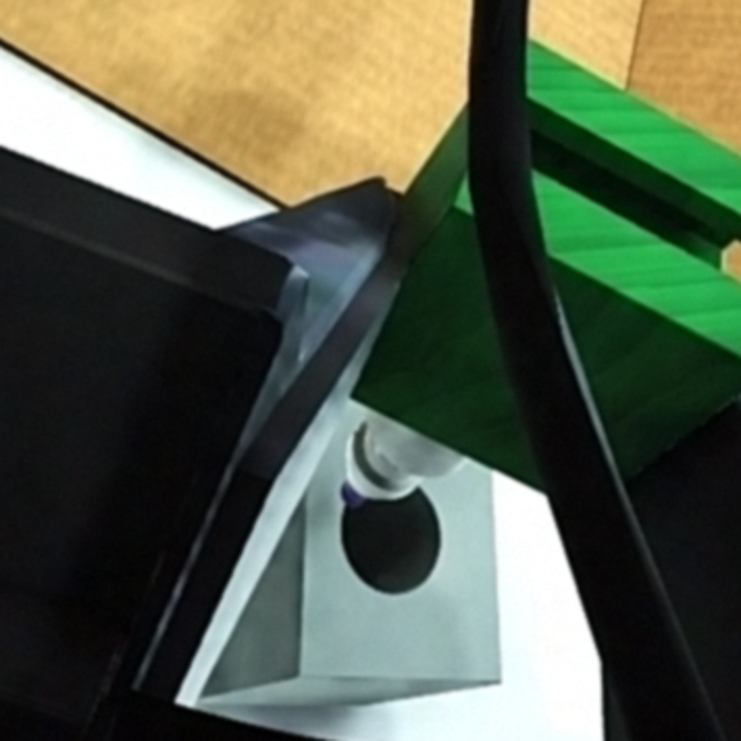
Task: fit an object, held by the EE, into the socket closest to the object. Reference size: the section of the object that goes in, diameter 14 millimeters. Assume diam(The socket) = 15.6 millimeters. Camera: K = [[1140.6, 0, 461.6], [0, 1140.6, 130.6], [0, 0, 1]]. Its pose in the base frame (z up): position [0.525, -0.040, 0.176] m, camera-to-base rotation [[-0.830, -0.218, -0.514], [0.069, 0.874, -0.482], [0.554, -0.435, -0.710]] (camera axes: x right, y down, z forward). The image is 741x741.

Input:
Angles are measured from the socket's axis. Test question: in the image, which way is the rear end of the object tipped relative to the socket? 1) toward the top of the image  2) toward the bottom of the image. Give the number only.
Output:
1
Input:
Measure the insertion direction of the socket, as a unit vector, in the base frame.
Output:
[0.00, 0.00, -1.00]
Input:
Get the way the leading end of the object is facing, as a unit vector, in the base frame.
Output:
[-0.13, 0.17, -0.98]
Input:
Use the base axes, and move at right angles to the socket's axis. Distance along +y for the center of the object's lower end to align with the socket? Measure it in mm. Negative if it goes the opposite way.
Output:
3.6
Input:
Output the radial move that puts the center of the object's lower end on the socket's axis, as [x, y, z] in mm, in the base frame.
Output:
[-8.2, 3.6, 0.0]
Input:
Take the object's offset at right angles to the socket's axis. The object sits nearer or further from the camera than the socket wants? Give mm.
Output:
Nearer, 6.4 mm.
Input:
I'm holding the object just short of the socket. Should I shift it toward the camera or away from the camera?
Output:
I should shift it away from the camera.
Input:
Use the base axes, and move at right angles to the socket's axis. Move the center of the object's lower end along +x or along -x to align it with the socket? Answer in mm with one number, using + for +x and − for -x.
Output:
-8.2
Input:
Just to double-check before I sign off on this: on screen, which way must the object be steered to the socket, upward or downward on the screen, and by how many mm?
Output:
Downward, 6.2 mm
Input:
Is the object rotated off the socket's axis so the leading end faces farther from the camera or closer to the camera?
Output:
farther
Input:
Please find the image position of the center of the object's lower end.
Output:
(349,497)
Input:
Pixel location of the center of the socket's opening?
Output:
(392,532)
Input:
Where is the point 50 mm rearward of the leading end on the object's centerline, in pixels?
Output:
(526,306)
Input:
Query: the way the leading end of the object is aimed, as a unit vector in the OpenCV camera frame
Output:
[-0.42, 0.60, 0.68]
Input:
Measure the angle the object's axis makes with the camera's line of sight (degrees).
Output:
30 degrees
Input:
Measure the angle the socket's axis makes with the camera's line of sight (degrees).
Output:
32 degrees
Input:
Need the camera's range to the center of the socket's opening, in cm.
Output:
16.3 cm
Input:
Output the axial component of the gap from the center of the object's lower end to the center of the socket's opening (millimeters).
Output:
3.1 mm
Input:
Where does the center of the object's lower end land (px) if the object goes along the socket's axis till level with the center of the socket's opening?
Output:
(338,502)
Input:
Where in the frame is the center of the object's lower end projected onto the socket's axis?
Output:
(404,528)
